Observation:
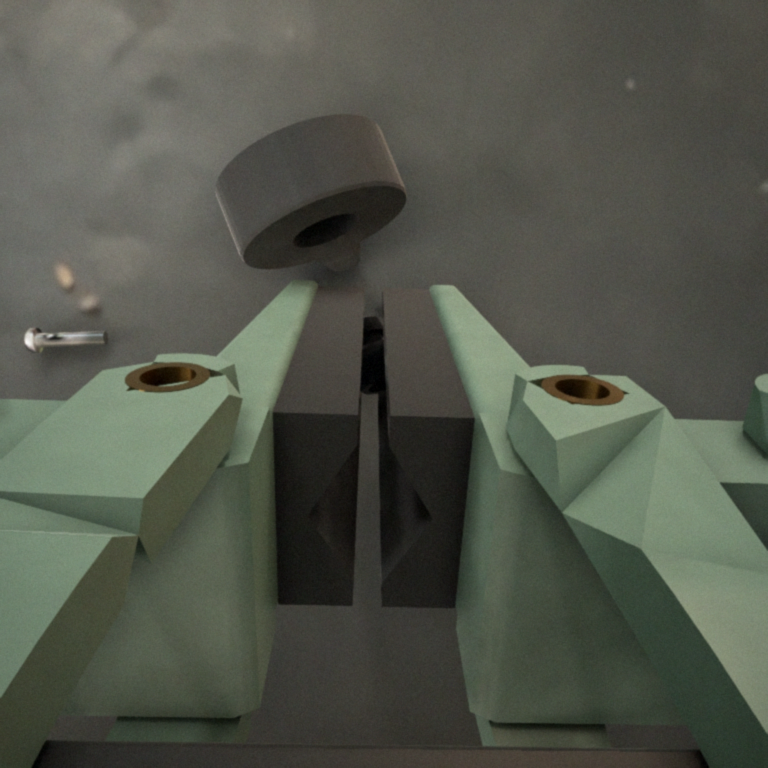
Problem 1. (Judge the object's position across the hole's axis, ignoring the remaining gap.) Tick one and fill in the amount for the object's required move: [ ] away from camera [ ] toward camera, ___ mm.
Away from camera, 1.6 mm
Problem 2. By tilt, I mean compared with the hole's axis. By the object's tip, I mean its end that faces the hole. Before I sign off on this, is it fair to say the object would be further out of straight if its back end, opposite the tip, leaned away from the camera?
No
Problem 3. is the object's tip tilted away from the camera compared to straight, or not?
yes
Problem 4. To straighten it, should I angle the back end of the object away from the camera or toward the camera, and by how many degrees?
Away from the camera, 13 degrees
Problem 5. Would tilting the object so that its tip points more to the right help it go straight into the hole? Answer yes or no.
no
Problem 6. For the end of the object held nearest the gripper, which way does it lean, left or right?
left
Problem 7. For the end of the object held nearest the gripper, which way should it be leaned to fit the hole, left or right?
right
